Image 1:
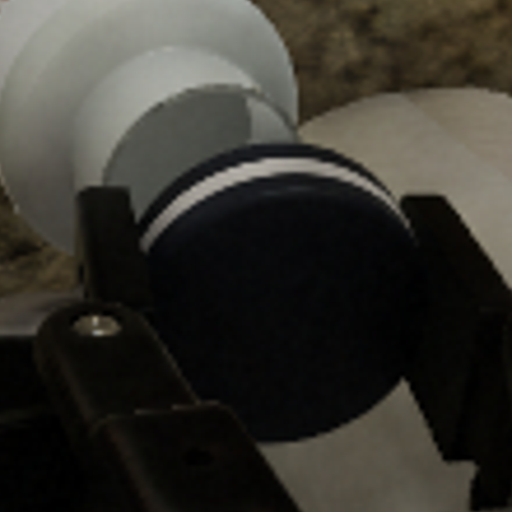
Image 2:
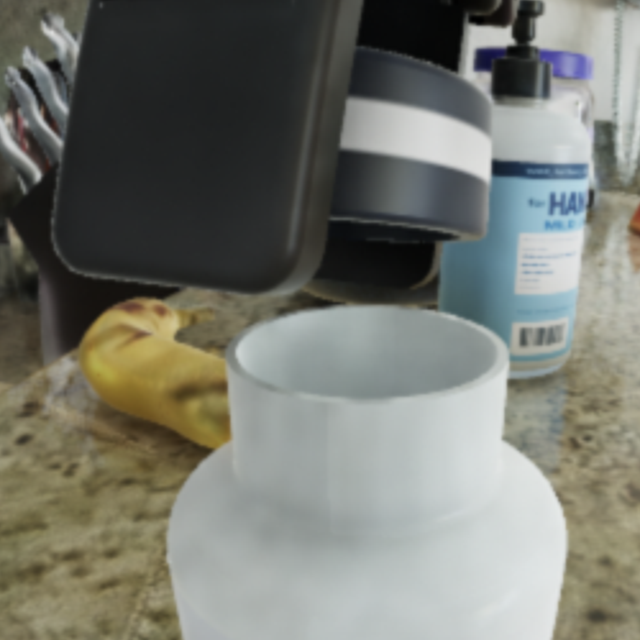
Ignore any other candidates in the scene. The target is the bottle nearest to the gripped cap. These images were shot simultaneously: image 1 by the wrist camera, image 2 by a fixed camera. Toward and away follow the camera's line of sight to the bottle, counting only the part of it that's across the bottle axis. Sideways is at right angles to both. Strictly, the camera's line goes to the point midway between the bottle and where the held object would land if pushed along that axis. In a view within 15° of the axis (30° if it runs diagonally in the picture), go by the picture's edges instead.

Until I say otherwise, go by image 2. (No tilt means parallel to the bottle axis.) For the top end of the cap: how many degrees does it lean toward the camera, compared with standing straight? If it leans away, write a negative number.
-14°

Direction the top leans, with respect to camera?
Away from the camera.

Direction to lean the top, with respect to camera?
Toward the camera.

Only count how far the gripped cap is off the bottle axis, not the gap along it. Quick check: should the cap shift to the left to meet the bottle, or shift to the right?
It should shift to the right.

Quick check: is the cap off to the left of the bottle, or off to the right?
It's off to the left.

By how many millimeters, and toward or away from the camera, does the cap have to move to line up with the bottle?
2.0 mm away from the camera.

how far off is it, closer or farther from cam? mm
closer, 2.0 mm

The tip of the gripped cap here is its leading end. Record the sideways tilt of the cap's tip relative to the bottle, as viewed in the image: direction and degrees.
Left, 4°

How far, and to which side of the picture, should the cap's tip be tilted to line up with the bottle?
4° to the right

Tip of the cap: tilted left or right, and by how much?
Left by 4°
